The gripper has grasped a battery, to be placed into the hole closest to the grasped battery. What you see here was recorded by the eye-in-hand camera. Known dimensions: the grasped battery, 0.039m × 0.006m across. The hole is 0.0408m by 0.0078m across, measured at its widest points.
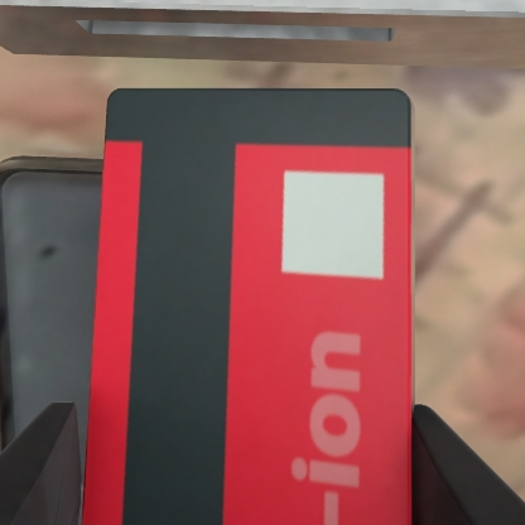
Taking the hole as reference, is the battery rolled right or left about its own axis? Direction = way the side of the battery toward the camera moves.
left

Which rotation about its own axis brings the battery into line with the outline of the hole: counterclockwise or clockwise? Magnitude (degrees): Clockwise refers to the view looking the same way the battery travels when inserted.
clockwise, 12 deg

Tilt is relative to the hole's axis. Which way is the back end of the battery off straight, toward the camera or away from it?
Away from the camera, by 2°.

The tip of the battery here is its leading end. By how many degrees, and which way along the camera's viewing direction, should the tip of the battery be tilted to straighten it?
2° away from the camera

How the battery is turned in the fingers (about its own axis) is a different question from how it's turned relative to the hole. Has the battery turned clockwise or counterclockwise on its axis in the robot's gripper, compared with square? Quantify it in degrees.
counterclockwise, 17 deg

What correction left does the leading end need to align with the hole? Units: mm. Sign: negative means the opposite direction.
3.0

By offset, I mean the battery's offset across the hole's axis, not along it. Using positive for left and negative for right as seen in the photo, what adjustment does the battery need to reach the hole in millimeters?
+3.0 mm

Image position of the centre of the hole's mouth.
[235, 30]

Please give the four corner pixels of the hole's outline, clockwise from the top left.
[74, 19], [397, 28], [391, 41], [89, 33]

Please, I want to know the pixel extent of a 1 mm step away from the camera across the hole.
1.7

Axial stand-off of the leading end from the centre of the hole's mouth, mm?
7.8 mm

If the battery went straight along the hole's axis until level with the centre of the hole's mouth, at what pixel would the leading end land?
[258, 30]

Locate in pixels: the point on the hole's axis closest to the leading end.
[233, 90]
